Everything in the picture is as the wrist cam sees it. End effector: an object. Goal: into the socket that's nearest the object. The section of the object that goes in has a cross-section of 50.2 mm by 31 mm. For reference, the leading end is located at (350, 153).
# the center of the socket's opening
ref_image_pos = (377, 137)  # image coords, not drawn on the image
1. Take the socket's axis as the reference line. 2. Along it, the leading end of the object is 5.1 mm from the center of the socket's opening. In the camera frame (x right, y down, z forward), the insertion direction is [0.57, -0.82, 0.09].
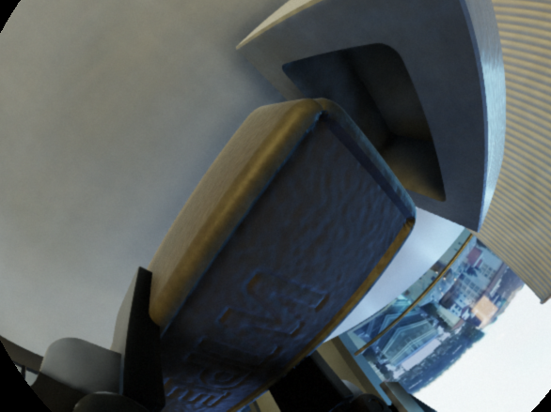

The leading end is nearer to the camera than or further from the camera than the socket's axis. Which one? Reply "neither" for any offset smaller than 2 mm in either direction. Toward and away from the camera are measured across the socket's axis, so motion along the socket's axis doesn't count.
Further
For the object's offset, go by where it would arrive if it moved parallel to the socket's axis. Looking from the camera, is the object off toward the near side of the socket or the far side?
Far side
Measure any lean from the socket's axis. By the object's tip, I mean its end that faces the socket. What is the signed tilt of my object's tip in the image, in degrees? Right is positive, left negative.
2°
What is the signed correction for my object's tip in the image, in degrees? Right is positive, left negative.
-2°
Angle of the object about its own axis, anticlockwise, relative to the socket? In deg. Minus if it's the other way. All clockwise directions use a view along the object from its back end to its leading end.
+8
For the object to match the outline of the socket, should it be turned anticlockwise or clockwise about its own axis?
Clockwise
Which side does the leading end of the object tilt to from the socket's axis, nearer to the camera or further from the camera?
Nearer
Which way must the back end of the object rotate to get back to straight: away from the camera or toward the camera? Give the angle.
Toward the camera, 3°
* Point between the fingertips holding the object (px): (212, 319)
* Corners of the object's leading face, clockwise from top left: (273, 101), (334, 91), (421, 209), (356, 182)
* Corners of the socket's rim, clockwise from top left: (277, 65), (393, 40), (447, 204), (367, 175)
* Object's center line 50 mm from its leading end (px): (243, 297)
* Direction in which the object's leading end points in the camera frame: [0.59, -0.80, 0.03]
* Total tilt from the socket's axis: 4°
